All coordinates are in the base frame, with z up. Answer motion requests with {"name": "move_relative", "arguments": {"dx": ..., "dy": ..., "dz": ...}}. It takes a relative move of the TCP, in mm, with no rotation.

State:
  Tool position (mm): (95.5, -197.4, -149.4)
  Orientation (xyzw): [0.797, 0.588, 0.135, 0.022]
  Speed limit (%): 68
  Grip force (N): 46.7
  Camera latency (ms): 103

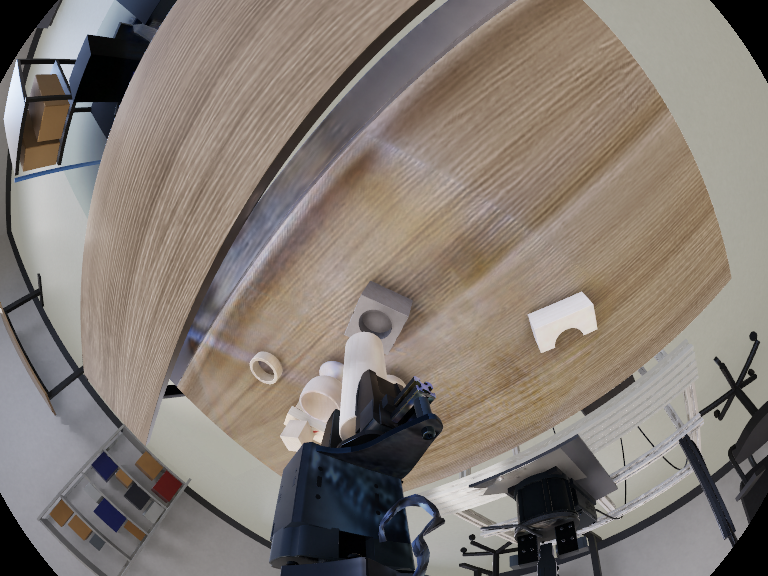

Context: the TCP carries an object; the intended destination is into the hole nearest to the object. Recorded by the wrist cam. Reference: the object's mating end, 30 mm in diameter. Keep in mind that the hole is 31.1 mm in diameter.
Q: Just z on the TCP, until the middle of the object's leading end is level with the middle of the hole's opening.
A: {"name": "move_relative", "arguments": {"dx": 0.0, "dy": 0.0, "dz": -38.3}}

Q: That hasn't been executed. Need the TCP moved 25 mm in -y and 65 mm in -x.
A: {"name": "move_relative", "arguments": {"dx": -65.0, "dy": -25.0, "dz": 0.0}}
